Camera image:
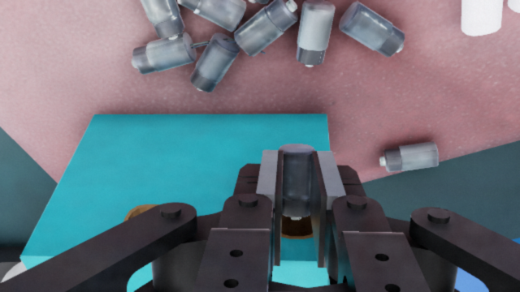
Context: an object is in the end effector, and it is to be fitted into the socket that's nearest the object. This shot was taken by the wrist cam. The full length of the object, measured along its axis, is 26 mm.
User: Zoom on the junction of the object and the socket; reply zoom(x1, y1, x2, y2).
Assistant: zoom(240, 150, 370, 280)
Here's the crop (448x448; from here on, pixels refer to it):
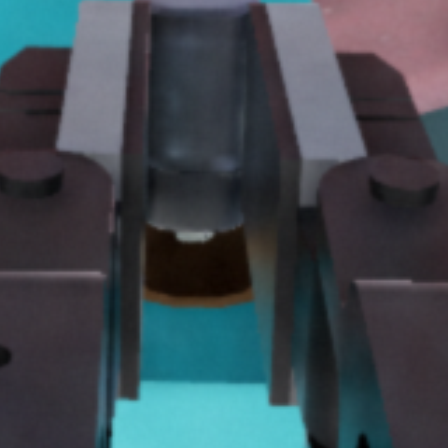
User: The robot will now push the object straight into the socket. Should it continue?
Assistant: No. Tilt the object's rear end 22 degrees nearer to the camera, pivoting on its leading end. Then guide it straight in.
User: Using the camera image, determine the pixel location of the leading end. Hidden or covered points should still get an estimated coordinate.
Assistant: (192, 234)
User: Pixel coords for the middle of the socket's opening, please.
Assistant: (196, 248)
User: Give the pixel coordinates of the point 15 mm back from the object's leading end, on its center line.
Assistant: (195, 100)
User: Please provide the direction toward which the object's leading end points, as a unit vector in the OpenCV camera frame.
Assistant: [0.01, 0.94, 0.33]
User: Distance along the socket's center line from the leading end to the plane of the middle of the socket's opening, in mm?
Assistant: 3 mm
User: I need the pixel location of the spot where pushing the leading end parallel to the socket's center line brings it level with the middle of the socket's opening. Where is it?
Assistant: (192, 250)
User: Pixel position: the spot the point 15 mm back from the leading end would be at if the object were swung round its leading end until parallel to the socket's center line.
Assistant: (194, 134)
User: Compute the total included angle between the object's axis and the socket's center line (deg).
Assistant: 22
